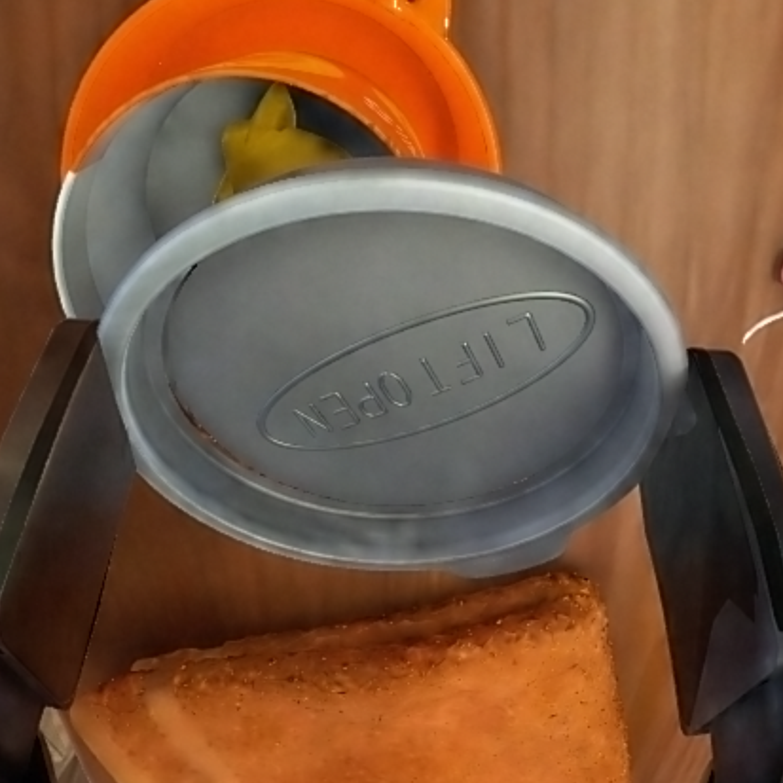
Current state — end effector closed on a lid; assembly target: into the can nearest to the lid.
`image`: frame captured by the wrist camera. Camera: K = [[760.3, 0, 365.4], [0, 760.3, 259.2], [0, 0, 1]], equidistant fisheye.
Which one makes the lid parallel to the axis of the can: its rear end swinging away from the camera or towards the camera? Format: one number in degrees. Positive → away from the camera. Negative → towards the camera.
-19.6
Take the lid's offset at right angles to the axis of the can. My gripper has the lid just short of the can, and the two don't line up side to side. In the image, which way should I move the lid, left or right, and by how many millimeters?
Left, 23.6 mm
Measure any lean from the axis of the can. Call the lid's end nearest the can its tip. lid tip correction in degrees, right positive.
4.8
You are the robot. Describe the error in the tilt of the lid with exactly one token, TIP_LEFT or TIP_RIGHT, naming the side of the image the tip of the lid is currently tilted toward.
TIP_LEFT
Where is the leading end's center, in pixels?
[393, 372]
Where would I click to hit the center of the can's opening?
[239, 273]
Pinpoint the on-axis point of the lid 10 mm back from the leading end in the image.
[390, 438]
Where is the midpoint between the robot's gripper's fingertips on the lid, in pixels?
[395, 368]
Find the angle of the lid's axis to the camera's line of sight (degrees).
47.3
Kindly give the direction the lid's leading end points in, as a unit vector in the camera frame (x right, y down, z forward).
[0.05, -0.63, 0.78]
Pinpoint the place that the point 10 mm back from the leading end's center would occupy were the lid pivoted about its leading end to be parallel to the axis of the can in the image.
[392, 414]
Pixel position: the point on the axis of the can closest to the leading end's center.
[191, 358]
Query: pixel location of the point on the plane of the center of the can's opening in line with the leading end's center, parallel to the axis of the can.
[393, 283]
